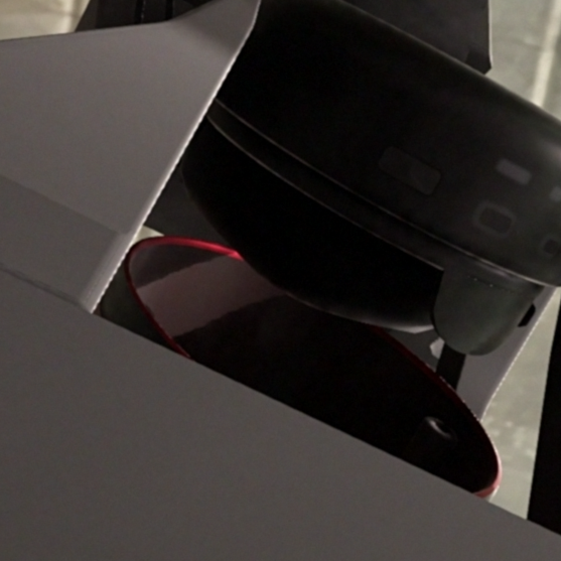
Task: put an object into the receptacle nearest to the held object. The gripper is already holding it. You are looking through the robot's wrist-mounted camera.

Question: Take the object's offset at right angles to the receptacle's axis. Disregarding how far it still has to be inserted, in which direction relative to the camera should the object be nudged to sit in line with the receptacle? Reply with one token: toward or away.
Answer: toward
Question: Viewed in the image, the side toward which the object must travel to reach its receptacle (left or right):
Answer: Right
